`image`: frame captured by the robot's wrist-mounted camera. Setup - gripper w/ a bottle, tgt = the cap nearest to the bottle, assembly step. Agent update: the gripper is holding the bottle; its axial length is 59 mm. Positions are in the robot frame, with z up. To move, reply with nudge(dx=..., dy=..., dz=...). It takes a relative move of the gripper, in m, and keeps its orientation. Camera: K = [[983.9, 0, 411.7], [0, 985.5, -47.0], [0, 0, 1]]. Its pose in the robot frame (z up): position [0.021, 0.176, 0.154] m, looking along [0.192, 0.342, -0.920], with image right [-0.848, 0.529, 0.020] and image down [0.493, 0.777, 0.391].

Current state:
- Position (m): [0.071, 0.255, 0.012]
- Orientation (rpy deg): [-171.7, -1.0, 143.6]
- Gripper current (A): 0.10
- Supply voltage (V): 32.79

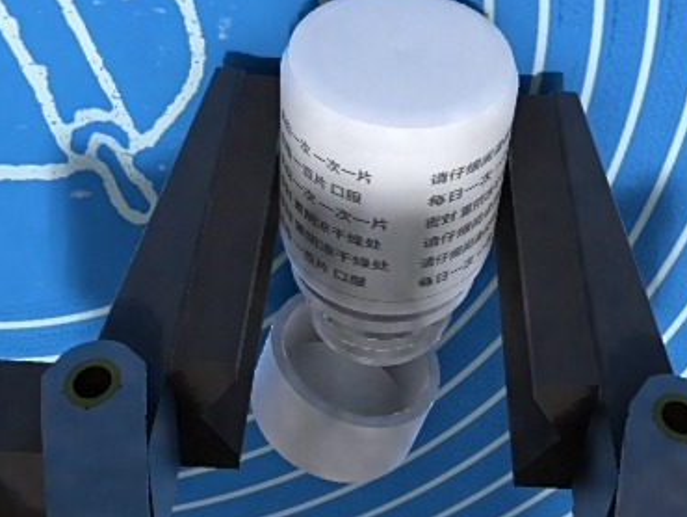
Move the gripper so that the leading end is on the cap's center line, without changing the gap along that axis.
nudge(dx=0.001, dy=-0.001, dz=0.005)
